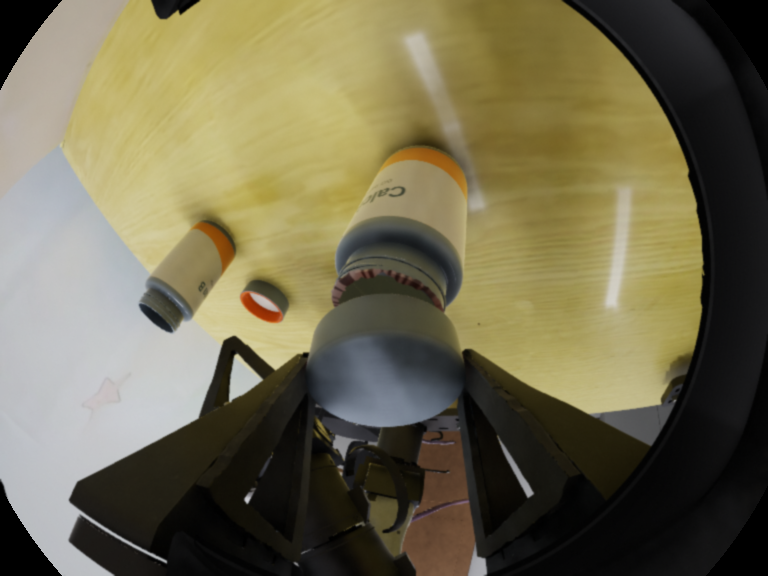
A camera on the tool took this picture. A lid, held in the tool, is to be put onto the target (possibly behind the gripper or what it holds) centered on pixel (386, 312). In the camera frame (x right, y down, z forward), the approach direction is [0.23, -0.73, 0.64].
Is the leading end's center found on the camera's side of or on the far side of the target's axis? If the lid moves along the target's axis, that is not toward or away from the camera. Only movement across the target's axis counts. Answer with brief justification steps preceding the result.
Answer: Leading end at [385, 352], target at [386, 312]
Gap along the axis ≈ 11.3 mm
Pushed straight on, it lands at [392, 326]
Its miss has a component of 11.3 px away from the camera
Scale that way ≈ 1.59 px/mm
Offset = 11.3 / 1.59 = 7.1 mm
=> far side

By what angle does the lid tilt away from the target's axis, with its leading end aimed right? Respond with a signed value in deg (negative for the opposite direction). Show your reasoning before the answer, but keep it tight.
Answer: Leading end at [385, 352]
10 mm back along its center line: [385, 375]
If it were straight, that would be at [378, 377]
The difference has a component of 6.0 px right
At about 3.08 px/mm, that's 6.0 / 3.08 = 1.9 mm
Its rear end leans asin(1.9 / 10) = 11° that way, so its leading end points left
=> -11

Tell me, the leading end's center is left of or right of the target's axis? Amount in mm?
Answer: right, 3.5 mm

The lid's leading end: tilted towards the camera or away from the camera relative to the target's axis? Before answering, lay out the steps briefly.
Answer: If it were straight, the lid would be seen about 62° from end-on
It's seen about 47° from end-on
Its rear end leans 62 - 47 = 15° towards the camera, so its leading end points away from the camera
=> away
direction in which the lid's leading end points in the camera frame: [0.00, -0.58, 0.82]
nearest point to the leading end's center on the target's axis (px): [378, 339]
